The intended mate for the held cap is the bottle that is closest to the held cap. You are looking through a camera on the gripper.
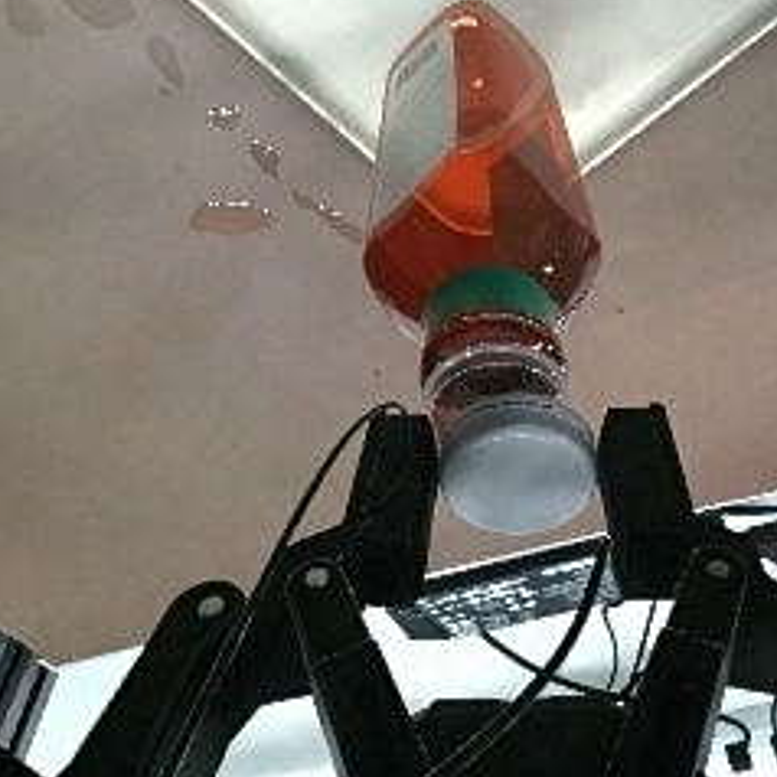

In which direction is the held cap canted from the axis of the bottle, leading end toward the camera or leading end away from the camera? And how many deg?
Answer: away, 4°

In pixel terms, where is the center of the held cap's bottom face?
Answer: (517, 451)

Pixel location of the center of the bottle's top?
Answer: (498, 439)

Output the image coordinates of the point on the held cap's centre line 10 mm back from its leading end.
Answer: (518, 480)

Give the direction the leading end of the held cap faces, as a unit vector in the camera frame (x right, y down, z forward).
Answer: [-0.01, -0.58, 0.81]

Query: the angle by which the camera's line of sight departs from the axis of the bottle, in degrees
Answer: 49°

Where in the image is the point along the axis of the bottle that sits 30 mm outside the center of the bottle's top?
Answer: (506, 537)

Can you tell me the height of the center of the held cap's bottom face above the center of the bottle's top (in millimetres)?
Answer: 6.0 mm

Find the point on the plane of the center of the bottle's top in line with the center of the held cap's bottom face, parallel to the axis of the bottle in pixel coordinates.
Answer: (515, 433)

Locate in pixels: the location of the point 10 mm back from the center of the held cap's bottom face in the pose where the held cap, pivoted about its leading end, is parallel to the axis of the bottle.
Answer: (520, 482)
